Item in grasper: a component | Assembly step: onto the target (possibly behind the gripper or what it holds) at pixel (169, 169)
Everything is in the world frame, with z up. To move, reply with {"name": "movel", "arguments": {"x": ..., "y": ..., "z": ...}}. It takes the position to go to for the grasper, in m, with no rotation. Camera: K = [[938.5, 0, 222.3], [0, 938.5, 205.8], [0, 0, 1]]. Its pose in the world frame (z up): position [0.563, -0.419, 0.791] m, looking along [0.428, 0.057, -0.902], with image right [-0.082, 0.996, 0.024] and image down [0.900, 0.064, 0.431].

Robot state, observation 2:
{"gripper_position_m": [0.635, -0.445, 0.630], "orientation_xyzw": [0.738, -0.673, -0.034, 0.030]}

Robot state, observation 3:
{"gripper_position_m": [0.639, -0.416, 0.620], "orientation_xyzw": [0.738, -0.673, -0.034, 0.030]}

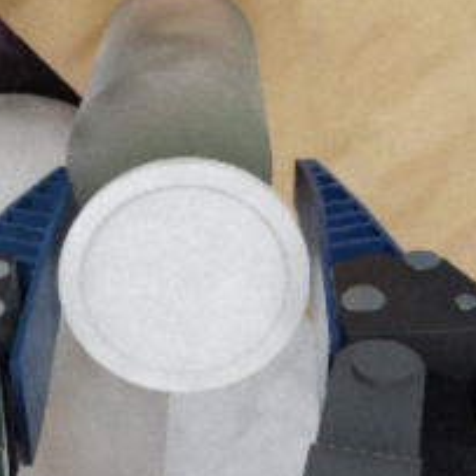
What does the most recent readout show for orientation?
[0.738, -0.673, -0.034, 0.030]

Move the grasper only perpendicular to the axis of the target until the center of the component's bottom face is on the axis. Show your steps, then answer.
Now at [0.639, -0.416, 0.620]
Move by [-0.010, -0.004, 0.000]
x: 0.639 - 0.010 = 0.629
y: -0.416 - 0.004 = -0.420
z: 0.620 + 0.000 = 0.620
=> {"name": "movel", "arguments": {"x": 0.629, "y": -0.420, "z": 0.620}}

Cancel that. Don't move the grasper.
{"name": "movel", "arguments": {"x": 0.639, "y": -0.416, "z": 0.620}}
